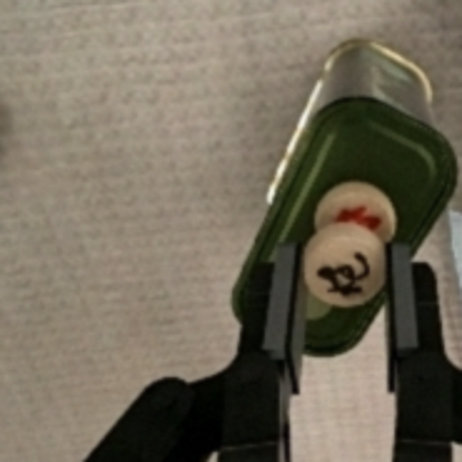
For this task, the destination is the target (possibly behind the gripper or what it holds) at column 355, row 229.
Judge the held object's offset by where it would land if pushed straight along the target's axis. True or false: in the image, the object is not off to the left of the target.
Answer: False

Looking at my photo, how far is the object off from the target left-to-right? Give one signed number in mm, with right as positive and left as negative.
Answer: -2.4 mm

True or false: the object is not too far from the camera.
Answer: False
